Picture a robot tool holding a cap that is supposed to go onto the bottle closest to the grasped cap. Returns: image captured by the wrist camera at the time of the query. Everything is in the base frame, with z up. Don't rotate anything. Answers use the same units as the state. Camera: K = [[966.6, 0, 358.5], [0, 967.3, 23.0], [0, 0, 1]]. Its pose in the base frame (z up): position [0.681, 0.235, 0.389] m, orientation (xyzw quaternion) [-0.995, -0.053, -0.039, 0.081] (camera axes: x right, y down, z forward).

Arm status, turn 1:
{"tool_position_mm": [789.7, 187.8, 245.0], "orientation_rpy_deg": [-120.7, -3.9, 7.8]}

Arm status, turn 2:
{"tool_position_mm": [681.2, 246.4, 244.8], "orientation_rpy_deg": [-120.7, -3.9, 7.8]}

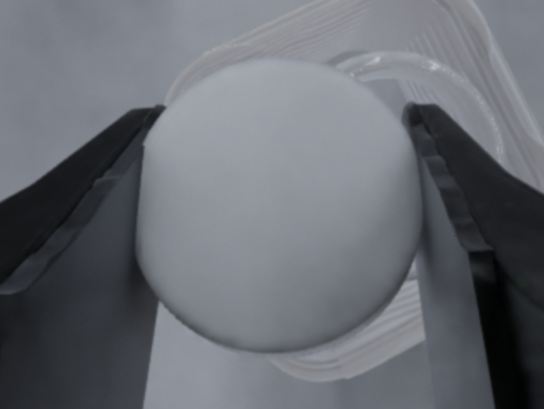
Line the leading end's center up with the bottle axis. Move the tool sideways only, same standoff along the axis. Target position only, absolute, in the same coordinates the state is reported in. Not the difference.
[700.5, 255.6, 244.8]
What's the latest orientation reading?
[-120.7, -3.9, 7.8]
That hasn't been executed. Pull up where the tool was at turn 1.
[789.7, 187.8, 245.0]
